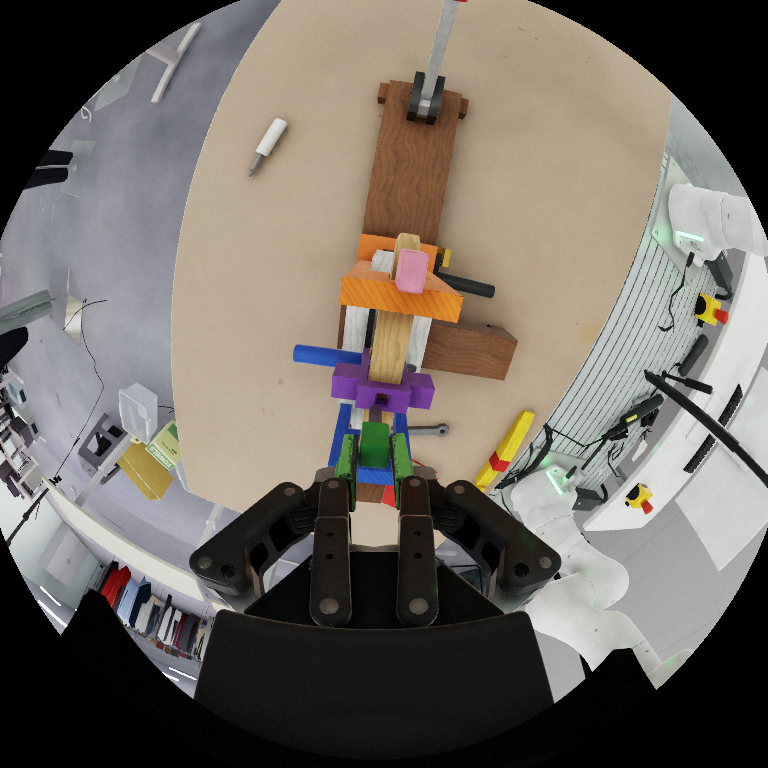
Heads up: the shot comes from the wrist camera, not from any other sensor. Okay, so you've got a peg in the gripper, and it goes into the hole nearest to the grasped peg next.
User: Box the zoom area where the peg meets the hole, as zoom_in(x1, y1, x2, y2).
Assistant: zoom_in(320, 370, 420, 470)
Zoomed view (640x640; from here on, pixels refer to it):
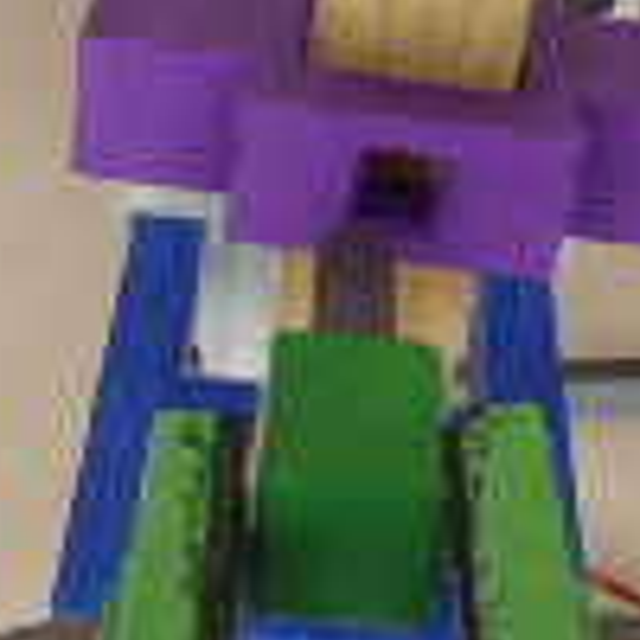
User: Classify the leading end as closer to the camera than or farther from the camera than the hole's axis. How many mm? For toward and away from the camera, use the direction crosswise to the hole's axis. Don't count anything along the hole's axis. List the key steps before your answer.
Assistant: Leading end at (352, 250), hole at (401, 193)
Gap along the axis ≈ 1.1 mm
Pushed straight in, it lands at (353, 244)
Its miss has a component of 52.7 px farther from the camera
Scale that way ≈ 7.87 px/mm
Offset = 52.7 / 7.87 = 6.7 mm
Answer: farther, 6.7 mm
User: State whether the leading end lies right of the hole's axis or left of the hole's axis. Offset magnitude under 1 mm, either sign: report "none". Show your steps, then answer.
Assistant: Leading end at (352, 250), hole at (401, 193)
Gap along the axis ≈ 1.1 mm
Pushed straight in, it lands at (353, 244)
Its miss has a component of 46.8 px left
Scale that way ≈ 9.44 px/mm
Offset = 46.8 / 9.44 = 5.0 mm
Answer: left
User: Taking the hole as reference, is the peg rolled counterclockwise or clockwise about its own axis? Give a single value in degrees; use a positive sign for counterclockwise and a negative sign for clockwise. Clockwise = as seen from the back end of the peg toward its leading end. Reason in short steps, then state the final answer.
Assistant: Across its leading end, its midline runs from (325, 248) to (380, 253)
Matched to the hole, that would run from (325, 247) to (380, 254)
So it's rolled about 2° counterclockwise
Answer: +2
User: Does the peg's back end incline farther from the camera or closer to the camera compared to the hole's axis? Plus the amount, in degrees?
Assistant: closer, 5°
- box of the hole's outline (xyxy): [351, 150, 452, 235]
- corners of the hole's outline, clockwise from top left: (363, 150), (452, 161), (437, 235), (351, 224)
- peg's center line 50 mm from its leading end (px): (347, 548)
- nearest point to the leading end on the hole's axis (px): (401, 198)
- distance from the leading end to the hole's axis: 8.3 mm
